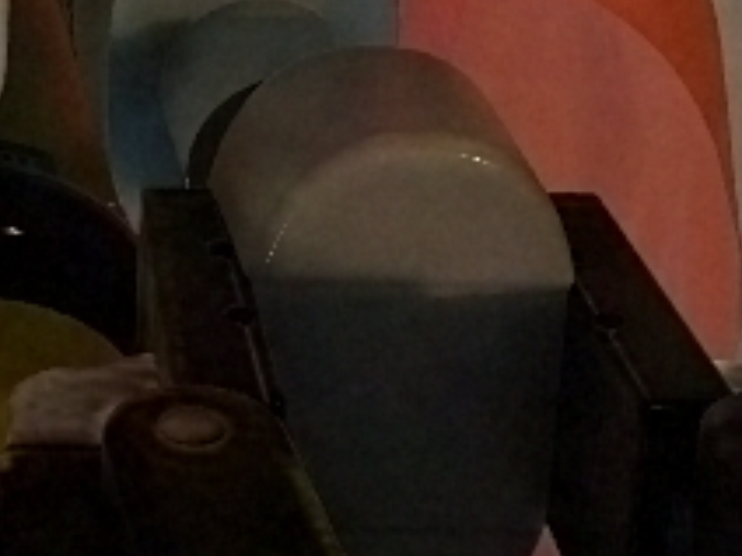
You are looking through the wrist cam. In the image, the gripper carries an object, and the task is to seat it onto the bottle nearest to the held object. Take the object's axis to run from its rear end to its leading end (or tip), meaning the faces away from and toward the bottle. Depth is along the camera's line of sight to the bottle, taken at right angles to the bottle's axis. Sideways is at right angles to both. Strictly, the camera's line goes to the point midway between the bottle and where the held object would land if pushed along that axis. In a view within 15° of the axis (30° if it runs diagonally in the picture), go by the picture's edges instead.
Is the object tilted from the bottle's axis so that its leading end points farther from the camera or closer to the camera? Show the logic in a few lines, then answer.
If it were straight, the object would be seen about 40° from end-on
It's seen about 28° from end-on
Its rear end leans 40 - 28 = 12° closer to the camera, so its leading end points farther from the camera
Answer: farther
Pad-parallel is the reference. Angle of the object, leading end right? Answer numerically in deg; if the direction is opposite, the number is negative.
0
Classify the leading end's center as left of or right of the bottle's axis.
right
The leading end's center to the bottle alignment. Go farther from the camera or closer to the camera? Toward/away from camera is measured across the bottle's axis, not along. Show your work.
Leading end at (352, 289), bottle at (287, 162)
Gap along the axis ≈ 6.3 mm
Pushed straight on, it lands at (333, 247)
Its miss has a component of 95.5 px farther from the camera
Scale that way ≈ 9.07 px/mm
Offset = 95.5 / 9.07 = 10.5 mm
Answer: closer
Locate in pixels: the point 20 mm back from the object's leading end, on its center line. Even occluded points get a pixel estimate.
(398, 405)
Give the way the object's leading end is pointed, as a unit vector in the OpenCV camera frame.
[0.01, -0.29, 0.96]
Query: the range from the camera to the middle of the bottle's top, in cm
17.5 cm
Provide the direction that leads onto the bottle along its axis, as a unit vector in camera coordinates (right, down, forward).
[-0.09, -0.45, 0.89]
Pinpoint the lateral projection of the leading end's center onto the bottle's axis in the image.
(304, 203)
